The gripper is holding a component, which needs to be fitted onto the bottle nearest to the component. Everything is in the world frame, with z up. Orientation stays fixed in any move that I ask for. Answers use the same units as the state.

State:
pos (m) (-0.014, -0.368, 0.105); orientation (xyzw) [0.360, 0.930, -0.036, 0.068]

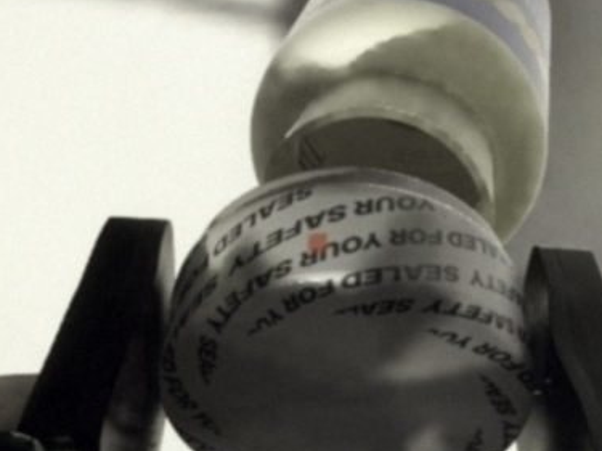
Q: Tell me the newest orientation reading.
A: [0.360, 0.930, -0.036, 0.068]
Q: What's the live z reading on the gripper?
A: 0.105
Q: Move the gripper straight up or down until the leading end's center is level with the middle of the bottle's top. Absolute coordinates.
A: (-0.014, -0.368, 0.081)
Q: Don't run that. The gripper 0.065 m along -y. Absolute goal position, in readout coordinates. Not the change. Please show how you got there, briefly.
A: Now at (-0.014, -0.368, 0.105)
Move by (0.000, -0.065, 0.000)
x: -0.014 + 0.000 = -0.014
y: -0.368 - 0.065 = -0.433
z: 0.105 + 0.000 = 0.105
Answer: (-0.014, -0.433, 0.105)
